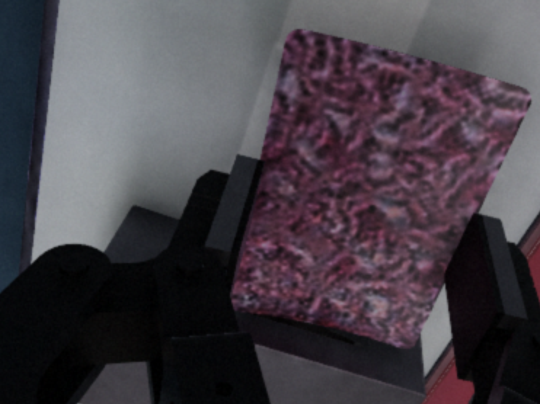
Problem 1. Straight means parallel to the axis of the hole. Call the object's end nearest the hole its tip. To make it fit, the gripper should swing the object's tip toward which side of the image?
Left
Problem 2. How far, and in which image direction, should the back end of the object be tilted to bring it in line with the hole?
5.4° to the right
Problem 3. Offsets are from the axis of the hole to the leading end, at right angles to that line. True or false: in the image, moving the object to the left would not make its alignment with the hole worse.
True
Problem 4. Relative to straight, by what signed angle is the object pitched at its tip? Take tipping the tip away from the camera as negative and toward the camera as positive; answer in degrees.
-3.4°
